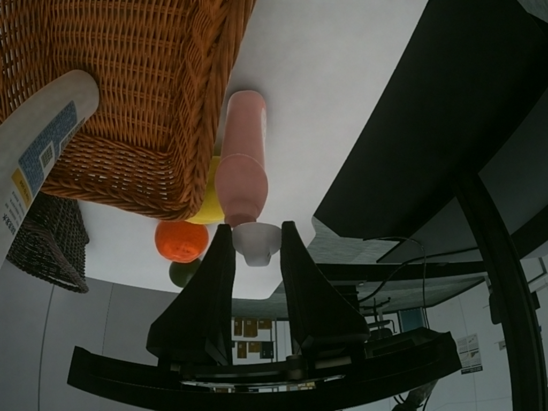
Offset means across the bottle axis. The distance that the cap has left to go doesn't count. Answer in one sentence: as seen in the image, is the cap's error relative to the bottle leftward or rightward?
Its error is rightward.
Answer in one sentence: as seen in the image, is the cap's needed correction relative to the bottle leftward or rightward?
Its needed correction is leftward.
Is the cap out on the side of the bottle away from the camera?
No
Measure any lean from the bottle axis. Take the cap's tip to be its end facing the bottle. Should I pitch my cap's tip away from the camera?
Yes.
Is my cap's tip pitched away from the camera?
No.
